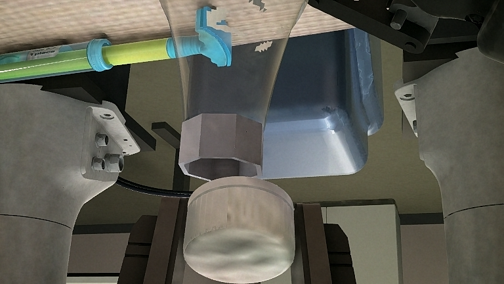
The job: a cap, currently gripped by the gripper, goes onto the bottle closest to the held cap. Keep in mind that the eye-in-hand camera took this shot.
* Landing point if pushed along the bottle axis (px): [242, 171]
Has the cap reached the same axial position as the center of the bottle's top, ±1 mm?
No
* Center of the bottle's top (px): [221, 170]
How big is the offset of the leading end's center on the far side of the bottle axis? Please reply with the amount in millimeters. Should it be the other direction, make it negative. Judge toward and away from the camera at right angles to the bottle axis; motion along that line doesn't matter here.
+0.2
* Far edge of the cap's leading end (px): [238, 236]
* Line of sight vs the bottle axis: 73°
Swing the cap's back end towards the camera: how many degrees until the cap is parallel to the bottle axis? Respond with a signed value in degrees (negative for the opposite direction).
-21
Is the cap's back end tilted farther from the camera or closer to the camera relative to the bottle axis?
Closer
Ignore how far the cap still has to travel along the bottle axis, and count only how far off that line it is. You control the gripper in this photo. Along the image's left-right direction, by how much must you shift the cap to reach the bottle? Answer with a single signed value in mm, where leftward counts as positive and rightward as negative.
+6.4 mm
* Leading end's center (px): [240, 208]
